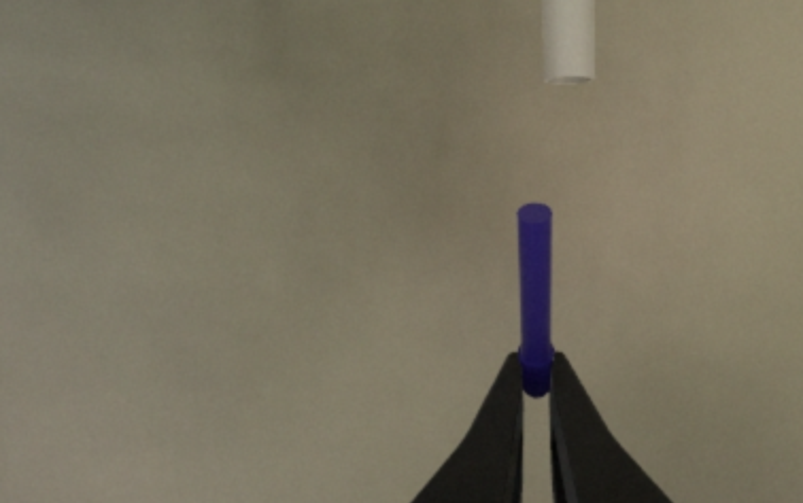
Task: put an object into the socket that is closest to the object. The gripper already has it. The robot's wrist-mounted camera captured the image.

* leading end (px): (534, 212)
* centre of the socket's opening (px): (569, 80)
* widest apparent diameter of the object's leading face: 35 px
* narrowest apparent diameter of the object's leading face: 21 px
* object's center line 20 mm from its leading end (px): (535, 296)
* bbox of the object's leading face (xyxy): [516, 202, 552, 223]
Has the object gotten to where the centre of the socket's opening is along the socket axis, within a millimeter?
no
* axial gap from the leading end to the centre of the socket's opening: 22 mm
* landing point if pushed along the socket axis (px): (531, 83)
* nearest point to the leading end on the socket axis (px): (571, 214)
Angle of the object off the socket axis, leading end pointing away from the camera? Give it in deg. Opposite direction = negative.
-28
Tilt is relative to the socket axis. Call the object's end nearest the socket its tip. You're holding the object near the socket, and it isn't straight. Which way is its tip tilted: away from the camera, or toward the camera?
toward
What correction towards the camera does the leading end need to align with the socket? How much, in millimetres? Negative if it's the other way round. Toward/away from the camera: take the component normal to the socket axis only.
3
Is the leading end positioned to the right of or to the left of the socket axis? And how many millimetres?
6 mm left
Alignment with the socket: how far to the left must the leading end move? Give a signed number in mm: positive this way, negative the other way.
-6
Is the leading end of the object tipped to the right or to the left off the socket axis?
right
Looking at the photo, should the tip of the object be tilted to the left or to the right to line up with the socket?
To the left.
